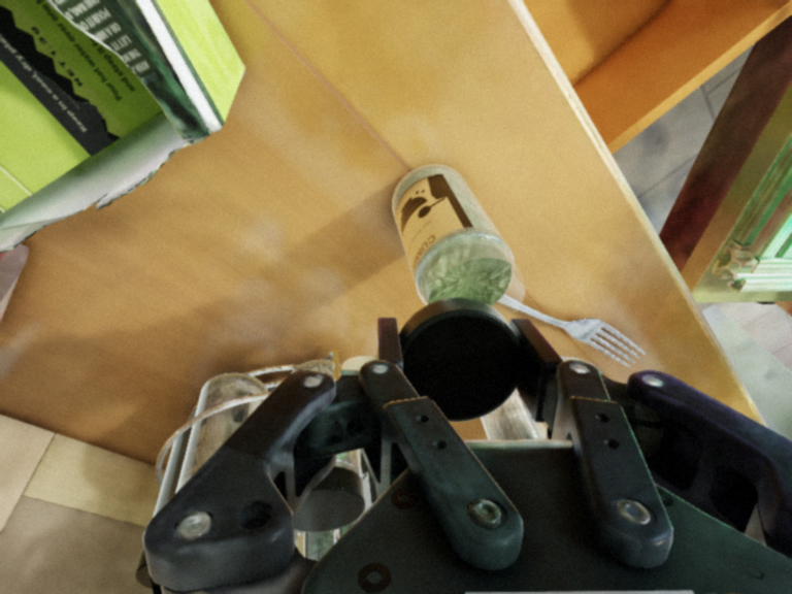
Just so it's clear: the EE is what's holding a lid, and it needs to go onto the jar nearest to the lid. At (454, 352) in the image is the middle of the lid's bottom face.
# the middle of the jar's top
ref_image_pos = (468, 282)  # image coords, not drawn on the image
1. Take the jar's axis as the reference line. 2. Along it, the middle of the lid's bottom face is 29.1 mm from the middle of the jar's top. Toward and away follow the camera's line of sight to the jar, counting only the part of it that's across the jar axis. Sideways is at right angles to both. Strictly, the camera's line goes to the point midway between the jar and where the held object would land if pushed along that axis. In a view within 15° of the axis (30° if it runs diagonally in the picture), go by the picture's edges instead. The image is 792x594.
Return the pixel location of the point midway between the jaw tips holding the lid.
(451, 342)
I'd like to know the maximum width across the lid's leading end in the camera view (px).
120 px
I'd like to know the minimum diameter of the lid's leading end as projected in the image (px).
105 px
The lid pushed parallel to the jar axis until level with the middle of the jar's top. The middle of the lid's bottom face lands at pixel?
(437, 304)
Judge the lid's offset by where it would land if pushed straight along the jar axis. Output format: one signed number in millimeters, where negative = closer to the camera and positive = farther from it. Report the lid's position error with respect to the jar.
5.0
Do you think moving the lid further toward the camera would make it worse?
No
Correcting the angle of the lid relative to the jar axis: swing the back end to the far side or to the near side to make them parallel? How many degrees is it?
far side, 18°
